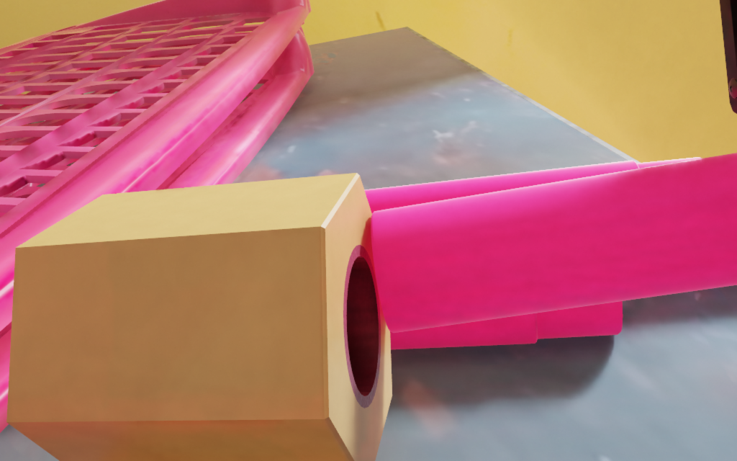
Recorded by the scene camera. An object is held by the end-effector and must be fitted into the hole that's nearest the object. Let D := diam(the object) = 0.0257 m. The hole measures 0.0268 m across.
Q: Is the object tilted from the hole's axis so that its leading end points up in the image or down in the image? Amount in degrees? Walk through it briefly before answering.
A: Leading end at (382, 271)
50 mm back along its center line: (626, 235)
If it were straight, that would be at (633, 258)
The difference has a component of 24.5 px up in the image
At about 5.04 px/mm, that's 24.5 / 5.04 = 4.9 mm
Its rear end leans asin(4.9 / 50) = 6° that way, so its leading end points down in the image
Answer: 6° down
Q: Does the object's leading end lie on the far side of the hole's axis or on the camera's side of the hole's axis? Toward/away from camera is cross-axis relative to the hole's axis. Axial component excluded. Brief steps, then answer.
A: Leading end at (382, 271), hole at (364, 325)
Gap along the axis ≈ 1.8 mm
Pushed straight in, it lands at (373, 272)
Its miss has a component of 12.0 px away from the camera
Scale that way ≈ 1.09 px/mm
Offset = 12.0 / 1.09 = 11.0 mm
Answer: Far side
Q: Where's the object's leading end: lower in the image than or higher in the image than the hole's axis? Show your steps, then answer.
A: Leading end at (382, 271), hole at (364, 325)
Gap along the axis ≈ 1.8 mm
Pushed straight in, it lands at (373, 272)
Its miss has a component of 52.1 px up in the image
Scale that way ≈ 4.96 px/mm
Offset = 52.1 / 4.96 = 10.5 mm
Answer: Higher
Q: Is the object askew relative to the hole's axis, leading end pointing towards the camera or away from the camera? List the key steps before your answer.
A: If it were straight, the object would be seen about 78° from end-on
It's seen about 84° from end-on
Its rear end leans 84 - 78 = 6° away from the camera, so its leading end points towards the camera
Answer: Towards
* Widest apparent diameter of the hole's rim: 140 px
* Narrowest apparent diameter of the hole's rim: 32 px
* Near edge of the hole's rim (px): (346, 328)
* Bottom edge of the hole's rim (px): (367, 395)
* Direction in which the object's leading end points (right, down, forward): [-0.98, 0.15, 0.12]
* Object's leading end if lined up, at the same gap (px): (373, 324)
